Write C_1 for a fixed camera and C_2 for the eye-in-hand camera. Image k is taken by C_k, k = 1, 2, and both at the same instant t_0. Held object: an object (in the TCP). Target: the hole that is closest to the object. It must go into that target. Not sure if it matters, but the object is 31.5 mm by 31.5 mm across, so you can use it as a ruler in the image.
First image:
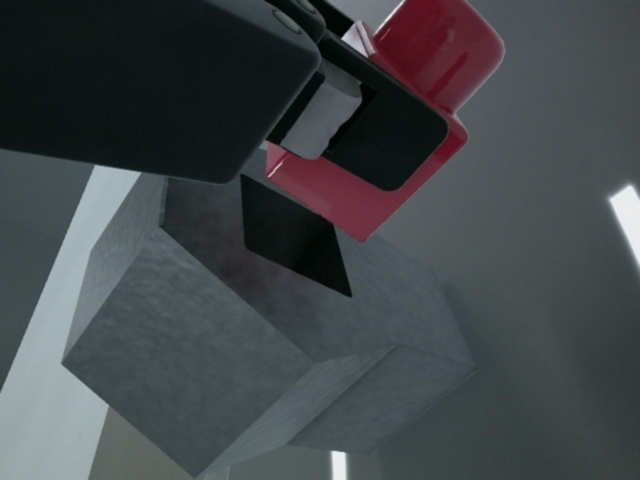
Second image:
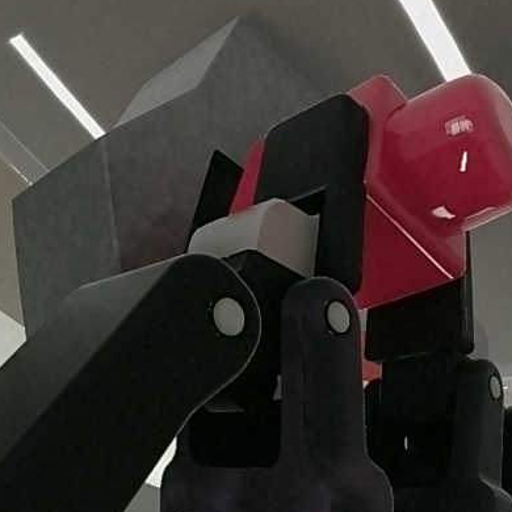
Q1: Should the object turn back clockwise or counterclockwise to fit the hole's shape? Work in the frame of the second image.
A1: counterclockwise
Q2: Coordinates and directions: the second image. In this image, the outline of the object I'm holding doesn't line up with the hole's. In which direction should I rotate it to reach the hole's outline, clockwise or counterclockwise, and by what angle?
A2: Counterclockwise, 7°.
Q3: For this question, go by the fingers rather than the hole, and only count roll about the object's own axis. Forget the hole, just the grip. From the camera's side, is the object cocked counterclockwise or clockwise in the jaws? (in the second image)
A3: clockwise
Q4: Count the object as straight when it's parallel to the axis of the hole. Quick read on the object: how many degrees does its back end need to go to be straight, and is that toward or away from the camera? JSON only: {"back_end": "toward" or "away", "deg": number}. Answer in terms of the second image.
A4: {"back_end": "toward", "deg": 2}
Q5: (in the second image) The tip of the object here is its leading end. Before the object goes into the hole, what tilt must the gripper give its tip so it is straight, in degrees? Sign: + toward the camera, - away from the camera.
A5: -2°
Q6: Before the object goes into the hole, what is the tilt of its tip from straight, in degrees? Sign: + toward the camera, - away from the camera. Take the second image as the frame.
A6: +2°
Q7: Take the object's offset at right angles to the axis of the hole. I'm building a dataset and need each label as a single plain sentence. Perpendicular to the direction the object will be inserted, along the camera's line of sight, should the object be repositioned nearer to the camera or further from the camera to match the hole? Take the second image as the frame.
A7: It should be repositioned further from the camera.
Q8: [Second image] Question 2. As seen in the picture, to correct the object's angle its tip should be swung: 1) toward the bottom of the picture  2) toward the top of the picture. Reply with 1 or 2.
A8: 2
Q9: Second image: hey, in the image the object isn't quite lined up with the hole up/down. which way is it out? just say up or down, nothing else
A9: down
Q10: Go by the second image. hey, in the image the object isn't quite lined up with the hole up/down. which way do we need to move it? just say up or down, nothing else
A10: up
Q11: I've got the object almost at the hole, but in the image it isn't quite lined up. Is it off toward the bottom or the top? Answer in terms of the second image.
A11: bottom
